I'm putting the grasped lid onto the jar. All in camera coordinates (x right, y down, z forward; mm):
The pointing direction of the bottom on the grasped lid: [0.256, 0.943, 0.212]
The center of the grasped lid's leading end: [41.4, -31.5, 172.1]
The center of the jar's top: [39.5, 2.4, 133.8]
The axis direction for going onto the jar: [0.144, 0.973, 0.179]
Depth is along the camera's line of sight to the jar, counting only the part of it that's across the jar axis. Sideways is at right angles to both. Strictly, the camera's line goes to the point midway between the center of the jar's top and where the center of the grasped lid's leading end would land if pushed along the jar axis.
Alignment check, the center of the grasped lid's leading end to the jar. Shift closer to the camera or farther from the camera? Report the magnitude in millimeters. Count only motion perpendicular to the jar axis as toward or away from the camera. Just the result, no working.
43.8 mm closer
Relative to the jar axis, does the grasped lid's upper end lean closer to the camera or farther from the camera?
closer
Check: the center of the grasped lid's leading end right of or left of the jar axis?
left
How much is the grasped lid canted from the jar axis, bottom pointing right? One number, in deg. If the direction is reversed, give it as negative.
6
